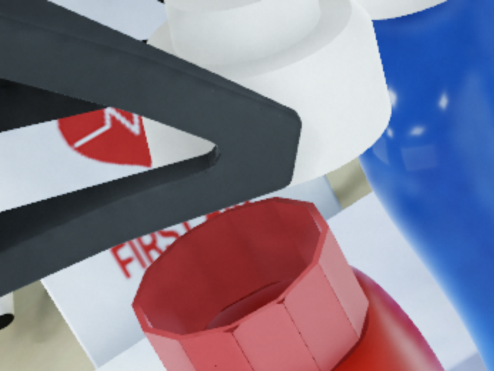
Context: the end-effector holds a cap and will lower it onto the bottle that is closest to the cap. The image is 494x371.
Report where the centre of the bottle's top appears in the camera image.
x=228, y=265
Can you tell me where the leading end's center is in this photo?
x=270, y=131
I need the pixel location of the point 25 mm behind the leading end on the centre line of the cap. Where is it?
x=243, y=17
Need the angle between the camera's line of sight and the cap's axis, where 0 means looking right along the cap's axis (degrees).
61 degrees
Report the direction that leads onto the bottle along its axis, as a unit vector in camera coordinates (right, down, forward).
[0.46, 0.73, 0.51]
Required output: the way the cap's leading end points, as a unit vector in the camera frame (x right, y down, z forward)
[0.25, 0.80, 0.55]
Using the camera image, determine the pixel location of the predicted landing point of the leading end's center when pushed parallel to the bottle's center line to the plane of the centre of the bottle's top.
x=291, y=172
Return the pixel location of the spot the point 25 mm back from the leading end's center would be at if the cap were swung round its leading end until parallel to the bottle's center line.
x=215, y=27
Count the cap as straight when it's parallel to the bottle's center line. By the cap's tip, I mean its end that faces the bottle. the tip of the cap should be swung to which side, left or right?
right
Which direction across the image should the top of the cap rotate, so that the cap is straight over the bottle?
Left
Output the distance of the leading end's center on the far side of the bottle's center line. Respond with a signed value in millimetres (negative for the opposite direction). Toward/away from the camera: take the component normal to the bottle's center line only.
+20
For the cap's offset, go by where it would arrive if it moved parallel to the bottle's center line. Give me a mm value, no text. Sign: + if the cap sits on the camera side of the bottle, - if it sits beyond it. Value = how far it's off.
-20
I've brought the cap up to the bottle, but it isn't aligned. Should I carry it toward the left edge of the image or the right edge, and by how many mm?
The left edge, 19 mm
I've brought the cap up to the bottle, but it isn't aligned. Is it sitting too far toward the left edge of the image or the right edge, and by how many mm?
The right edge, 19 mm
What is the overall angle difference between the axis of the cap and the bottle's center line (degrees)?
13 degrees
